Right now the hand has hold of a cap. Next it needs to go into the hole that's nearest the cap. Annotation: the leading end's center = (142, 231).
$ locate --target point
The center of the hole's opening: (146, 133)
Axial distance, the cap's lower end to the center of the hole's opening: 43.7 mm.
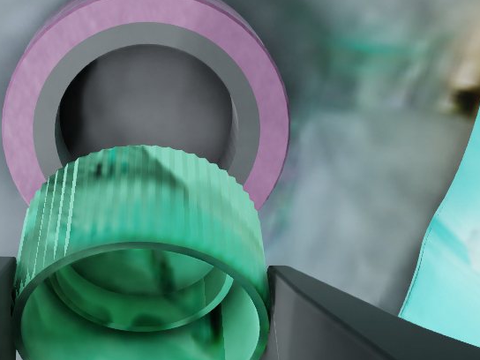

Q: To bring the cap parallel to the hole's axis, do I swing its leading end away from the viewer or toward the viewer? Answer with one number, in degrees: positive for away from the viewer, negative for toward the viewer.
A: +19
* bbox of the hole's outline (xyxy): [54, 44, 238, 217]

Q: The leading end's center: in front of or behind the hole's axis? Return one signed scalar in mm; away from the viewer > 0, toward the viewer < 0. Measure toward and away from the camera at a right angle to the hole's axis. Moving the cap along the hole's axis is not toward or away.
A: -1.3

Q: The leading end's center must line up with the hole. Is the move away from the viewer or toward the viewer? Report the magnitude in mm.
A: away, 1.3 mm
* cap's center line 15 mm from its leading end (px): (140, 320)
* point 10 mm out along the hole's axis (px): (147, 152)
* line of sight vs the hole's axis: 19°

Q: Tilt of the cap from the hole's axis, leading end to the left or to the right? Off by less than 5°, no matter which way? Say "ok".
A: ok

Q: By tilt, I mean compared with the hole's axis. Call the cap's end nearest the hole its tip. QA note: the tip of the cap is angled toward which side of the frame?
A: Right
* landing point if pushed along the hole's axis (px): (140, 127)
